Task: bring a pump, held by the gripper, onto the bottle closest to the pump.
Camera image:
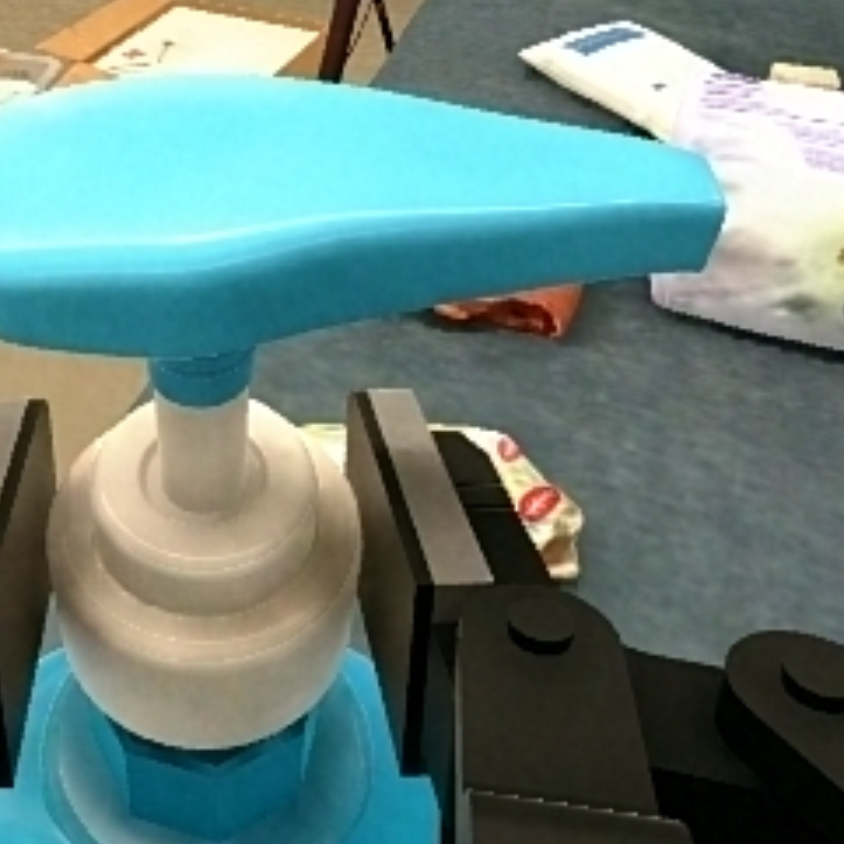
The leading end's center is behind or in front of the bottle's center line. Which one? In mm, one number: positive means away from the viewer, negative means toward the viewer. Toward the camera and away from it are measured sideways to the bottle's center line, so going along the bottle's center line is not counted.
2.3
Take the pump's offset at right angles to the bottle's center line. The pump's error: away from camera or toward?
Away from the camera.
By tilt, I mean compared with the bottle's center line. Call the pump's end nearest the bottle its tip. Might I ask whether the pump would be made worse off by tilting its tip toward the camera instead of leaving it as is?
No
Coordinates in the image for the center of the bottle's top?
(205, 663)
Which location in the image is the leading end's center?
(205, 604)
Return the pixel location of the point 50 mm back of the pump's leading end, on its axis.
(199, 315)
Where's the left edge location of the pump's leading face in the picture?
(60, 608)
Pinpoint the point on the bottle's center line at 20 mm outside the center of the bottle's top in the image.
(202, 562)
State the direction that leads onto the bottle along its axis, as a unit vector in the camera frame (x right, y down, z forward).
[0.01, 0.79, 0.62]
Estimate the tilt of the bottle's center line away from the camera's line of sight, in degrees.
33 degrees
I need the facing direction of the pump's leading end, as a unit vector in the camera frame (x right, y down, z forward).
[0.01, 0.71, 0.71]
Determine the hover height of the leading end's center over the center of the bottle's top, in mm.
9.0 mm
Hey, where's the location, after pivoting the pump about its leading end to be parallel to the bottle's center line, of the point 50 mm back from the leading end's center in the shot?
(198, 274)
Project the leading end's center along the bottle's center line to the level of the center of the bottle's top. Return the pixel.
(206, 647)
